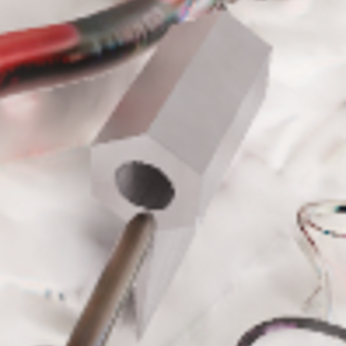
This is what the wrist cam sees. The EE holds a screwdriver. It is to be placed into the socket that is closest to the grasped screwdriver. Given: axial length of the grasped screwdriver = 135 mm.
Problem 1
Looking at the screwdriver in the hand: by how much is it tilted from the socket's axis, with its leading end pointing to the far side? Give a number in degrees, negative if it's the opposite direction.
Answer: 9
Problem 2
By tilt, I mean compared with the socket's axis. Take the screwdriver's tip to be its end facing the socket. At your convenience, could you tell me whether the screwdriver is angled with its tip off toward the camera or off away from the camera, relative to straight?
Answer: Away
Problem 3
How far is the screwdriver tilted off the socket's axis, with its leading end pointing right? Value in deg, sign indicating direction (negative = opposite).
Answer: -1
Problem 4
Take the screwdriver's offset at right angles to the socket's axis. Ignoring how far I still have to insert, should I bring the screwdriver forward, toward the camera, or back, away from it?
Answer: I should bring it forward.
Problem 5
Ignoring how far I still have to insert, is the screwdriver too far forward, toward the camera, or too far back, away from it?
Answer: It's too far back.
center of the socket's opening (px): (144, 186)
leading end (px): (149, 213)
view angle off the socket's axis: 46°
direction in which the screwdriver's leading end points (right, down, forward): [0.38, -0.58, 0.73]
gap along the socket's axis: 1.6 mm
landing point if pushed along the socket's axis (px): (152, 208)
